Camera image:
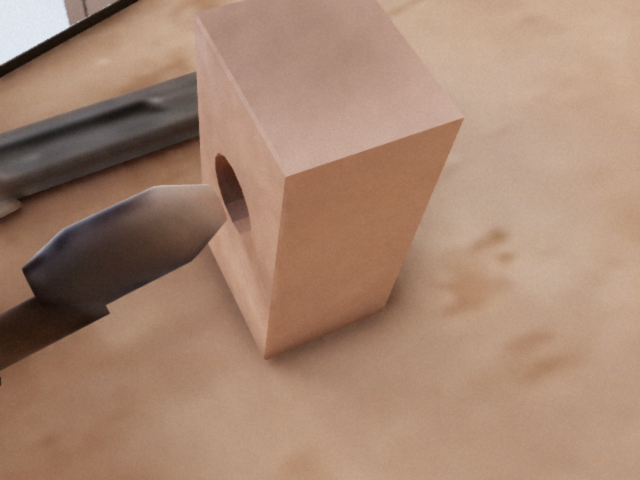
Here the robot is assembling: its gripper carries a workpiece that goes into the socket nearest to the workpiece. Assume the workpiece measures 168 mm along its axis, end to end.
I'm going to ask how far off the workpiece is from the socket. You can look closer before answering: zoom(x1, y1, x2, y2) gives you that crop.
zoom(0, 70, 380, 450)
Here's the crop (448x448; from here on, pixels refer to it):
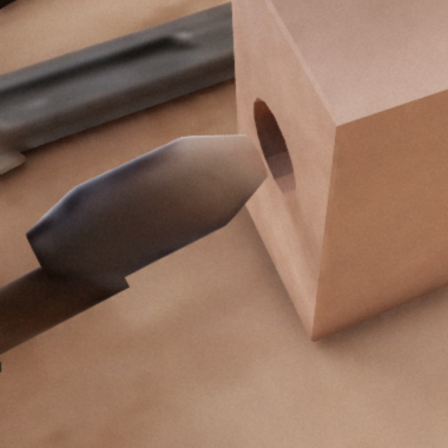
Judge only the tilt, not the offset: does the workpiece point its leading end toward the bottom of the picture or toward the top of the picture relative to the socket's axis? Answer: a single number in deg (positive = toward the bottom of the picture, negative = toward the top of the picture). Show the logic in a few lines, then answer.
Leading end at (255, 156)
30 mm back along its center line: (103, 233)
If it were straight, that would be at (93, 210)
The difference has a component of 24.3 px toward the bottom of the picture
At about 5.79 px/mm, that's 24.3 / 5.79 = 4.2 mm
Its back end leans asin(4.2 / 30) = 8° that way, so its leading end points toward the top of the picture
Final answer: -8
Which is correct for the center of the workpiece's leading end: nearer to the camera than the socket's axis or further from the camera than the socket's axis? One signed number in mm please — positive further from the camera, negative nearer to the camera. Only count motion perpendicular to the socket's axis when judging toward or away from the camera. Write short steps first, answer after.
Leading end at (255, 156), socket at (274, 149)
Gap along the axis ≈ 3.3 mm
Pushed straight in, it lands at (272, 150)
Its miss has a component of 2.1 px further from the camera
Scale that way ≈ 1.25 px/mm
Offset = 2.1 / 1.25 = 1.7 mm
Final answer: 1.7
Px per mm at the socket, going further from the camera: 1.3
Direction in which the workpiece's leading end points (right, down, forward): [0.83, -0.46, 0.31]
